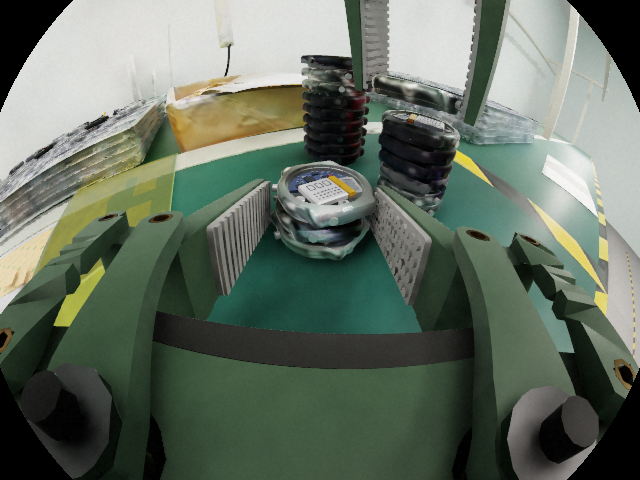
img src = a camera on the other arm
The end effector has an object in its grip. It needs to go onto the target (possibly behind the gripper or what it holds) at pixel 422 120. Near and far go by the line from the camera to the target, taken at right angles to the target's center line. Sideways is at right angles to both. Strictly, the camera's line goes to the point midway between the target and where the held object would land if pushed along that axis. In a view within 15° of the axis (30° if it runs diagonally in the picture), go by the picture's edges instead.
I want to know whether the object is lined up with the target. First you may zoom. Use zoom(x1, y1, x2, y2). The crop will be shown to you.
zoom(320, 20, 520, 220)
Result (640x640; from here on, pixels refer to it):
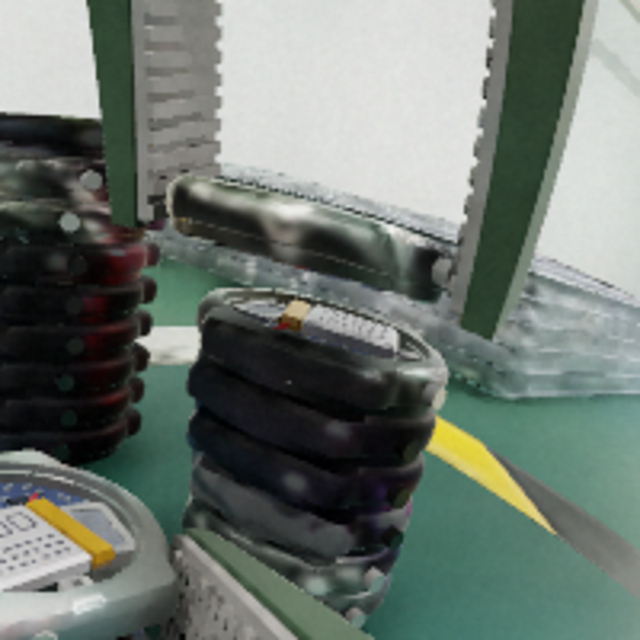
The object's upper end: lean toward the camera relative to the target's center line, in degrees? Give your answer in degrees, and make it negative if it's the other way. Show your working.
If it were straight, the object would be seen about 83° from end-on
It's seen about 87° from end-on
Its upper end leans 87 - 83 = 4° away from the camera, so its lower end points toward the camera
Answer: -4
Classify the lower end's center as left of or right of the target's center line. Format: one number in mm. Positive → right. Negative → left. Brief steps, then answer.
Lower end at (304, 262), target at (329, 320)
Gap along the axis ≈ 10.8 mm
Pushed straight on, it lands at (292, 325)
Its miss has a component of 35.4 px left
Scale that way ≈ 6.02 px/mm
Offset = 35.4 / 6.02 = 5.9 mm
Answer: -5.9
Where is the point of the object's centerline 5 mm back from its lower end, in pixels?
(311, 232)
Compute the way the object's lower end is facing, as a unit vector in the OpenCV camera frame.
[-0.10, 0.76, 0.65]
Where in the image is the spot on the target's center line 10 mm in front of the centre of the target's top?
(341, 267)
